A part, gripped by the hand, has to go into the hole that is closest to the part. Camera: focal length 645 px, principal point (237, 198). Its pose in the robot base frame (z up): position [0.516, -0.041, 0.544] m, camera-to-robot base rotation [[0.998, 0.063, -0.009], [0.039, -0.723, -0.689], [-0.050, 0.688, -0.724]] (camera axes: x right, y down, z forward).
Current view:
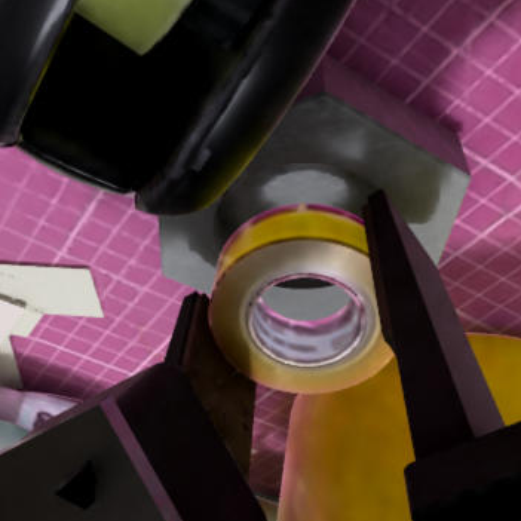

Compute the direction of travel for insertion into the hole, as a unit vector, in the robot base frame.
[0.00, 0.00, -1.00]

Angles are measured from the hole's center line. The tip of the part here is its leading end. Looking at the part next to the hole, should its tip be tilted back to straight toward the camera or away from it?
Its tip should be tilted back toward the camera.

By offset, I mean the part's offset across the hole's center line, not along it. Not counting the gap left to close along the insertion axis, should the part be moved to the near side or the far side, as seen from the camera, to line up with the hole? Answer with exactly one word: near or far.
near

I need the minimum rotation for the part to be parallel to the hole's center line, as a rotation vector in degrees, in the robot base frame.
[15, 3, 0]

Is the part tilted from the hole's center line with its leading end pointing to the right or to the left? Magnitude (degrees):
1 degree right

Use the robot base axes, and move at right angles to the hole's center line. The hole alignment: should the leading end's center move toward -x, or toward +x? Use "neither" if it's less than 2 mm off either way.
neither

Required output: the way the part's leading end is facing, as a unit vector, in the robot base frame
[0.05, -0.26, -0.96]

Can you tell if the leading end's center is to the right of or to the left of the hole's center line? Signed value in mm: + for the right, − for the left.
0.3

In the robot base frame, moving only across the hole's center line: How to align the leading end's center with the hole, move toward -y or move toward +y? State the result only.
+y

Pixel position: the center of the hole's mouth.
(302, 232)

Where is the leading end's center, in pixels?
(305, 281)

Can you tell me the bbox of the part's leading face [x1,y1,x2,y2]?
[216, 202, 397, 350]

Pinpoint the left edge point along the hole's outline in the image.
(213, 234)

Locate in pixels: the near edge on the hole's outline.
(300, 163)

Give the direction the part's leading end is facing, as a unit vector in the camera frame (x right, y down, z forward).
[0.09, -0.47, 0.88]

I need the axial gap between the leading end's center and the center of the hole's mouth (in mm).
13.7

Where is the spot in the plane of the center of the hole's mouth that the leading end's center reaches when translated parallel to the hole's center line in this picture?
(304, 241)

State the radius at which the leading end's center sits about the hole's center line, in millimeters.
3.6

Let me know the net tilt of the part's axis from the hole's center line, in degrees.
15
